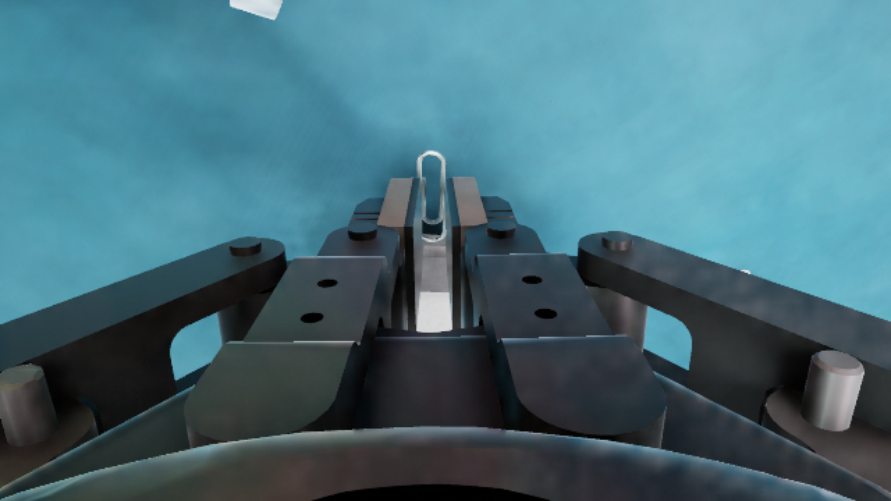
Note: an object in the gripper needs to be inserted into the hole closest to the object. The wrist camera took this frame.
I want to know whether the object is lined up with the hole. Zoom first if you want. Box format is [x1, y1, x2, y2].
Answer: [380, 140, 520, 280]
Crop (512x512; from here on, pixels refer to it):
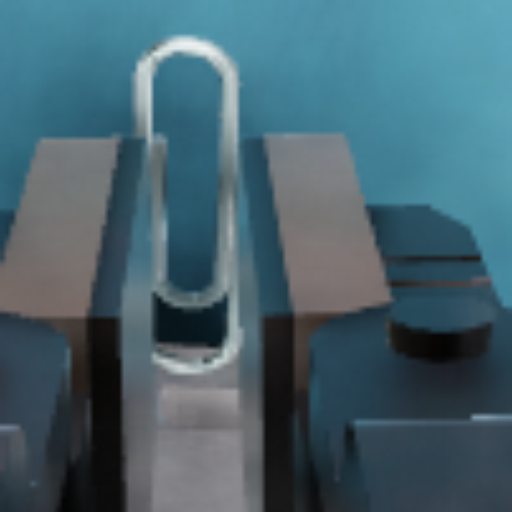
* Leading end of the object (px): [186, 370]
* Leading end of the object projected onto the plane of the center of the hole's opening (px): [176, 396]
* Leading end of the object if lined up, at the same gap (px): [238, 382]
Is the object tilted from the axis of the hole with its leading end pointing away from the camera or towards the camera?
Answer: Towards
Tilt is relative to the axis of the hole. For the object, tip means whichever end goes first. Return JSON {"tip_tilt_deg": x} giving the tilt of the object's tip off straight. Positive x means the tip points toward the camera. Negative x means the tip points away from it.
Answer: {"tip_tilt_deg": 4}
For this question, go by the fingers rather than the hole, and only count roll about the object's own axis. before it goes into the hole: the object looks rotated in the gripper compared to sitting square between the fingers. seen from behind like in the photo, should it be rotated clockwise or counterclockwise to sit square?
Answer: counterclockwise
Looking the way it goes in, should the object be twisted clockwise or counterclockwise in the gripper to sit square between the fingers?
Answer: It should be twisted counterclockwise in the gripper.
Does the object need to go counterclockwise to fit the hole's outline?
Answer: Yes
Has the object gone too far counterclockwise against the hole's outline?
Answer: No
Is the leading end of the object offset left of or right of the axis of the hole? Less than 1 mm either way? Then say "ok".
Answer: Left
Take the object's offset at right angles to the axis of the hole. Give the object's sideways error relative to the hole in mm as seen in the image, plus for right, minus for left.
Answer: -4 mm
